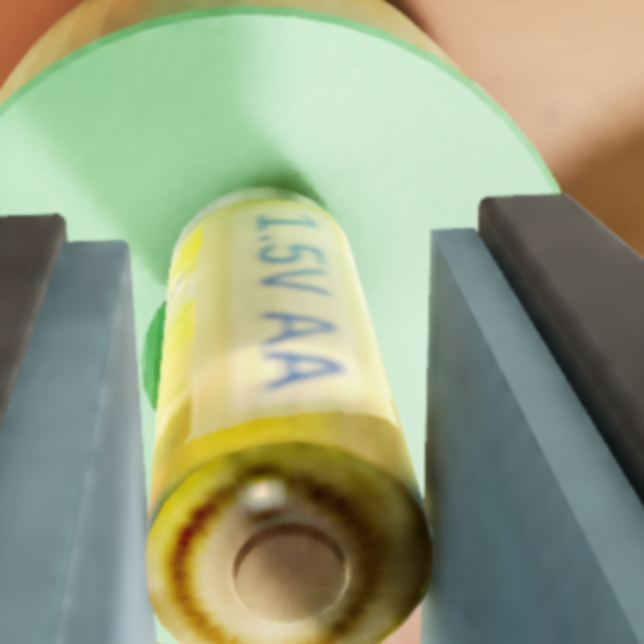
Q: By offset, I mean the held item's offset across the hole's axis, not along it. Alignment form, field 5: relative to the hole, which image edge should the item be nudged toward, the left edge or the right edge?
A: Left edge

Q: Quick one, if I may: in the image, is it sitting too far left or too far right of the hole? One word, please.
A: right

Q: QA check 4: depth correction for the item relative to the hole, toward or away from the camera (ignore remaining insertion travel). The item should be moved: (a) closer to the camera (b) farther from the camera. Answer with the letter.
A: b

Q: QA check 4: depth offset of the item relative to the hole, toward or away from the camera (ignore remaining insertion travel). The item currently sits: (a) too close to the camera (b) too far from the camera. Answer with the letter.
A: a
